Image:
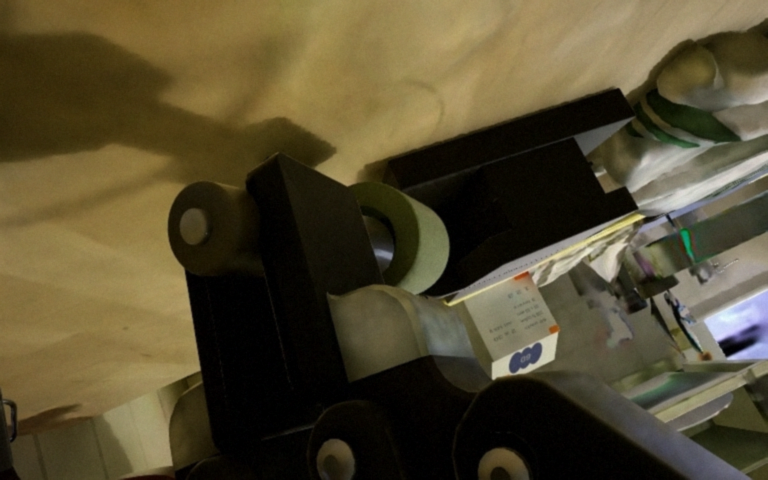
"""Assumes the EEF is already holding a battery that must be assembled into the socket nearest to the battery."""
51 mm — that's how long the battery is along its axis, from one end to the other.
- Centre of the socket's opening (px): [364, 238]
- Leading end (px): [368, 247]
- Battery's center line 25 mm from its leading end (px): [306, 241]
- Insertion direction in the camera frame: [0.36, 0.10, 0.93]
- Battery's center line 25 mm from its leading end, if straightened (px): [315, 235]
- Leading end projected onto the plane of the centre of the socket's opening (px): [375, 248]
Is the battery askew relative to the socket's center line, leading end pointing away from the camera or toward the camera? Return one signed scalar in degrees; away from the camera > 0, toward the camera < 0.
-4
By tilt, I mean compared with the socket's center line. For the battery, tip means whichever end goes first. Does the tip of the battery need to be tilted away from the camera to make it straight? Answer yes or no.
yes
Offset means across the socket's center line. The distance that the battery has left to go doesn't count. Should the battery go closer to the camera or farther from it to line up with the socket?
Farther
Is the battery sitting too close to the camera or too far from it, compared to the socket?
Too close
